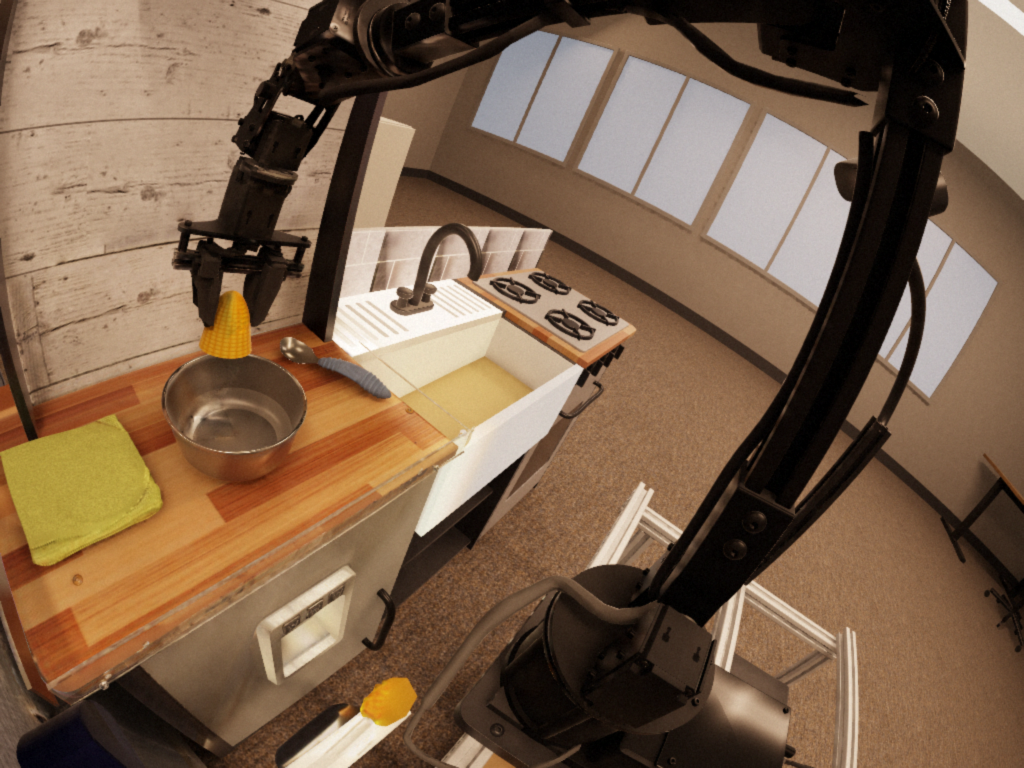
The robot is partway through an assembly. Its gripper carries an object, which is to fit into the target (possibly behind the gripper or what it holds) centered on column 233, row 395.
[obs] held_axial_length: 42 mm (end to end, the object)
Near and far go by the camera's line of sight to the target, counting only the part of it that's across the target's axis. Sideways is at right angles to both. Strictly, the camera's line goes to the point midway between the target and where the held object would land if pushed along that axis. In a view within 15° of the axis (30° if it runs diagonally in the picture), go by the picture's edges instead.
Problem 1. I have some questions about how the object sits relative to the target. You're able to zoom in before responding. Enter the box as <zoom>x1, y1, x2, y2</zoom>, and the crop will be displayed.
<zoom>50, 250, 340, 540</zoom>
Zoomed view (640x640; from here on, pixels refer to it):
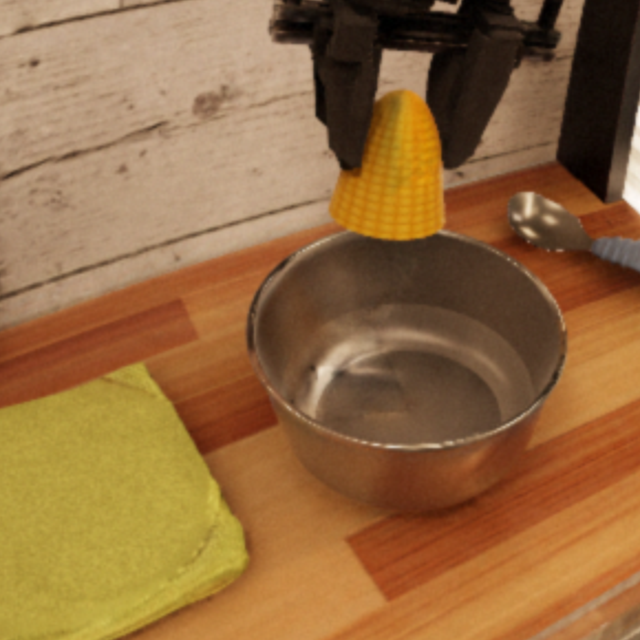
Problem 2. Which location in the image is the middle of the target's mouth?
(405, 321)
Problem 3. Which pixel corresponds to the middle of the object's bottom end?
(386, 213)
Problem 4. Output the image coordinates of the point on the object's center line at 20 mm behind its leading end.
(394, 155)
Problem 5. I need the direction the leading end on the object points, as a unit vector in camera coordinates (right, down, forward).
[-0.35, 0.89, 0.31]
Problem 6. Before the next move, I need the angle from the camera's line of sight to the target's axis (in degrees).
50.3
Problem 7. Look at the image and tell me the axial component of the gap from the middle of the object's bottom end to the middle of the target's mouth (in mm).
37.3
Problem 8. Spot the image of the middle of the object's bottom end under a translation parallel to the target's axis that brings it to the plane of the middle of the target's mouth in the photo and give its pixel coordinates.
(386, 303)
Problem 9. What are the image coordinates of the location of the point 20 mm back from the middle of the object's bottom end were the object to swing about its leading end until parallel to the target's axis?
(388, 160)
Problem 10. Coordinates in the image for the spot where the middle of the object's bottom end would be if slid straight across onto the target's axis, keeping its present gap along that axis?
(407, 230)
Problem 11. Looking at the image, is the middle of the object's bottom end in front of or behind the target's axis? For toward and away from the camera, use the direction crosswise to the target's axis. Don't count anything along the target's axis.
Behind
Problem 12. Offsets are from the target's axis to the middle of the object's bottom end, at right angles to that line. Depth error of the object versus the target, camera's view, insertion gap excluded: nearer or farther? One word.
farther
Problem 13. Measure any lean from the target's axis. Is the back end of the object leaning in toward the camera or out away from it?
away
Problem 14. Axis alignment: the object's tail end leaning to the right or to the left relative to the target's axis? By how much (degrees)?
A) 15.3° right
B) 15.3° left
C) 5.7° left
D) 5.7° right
D
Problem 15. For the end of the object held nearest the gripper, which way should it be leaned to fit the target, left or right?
left
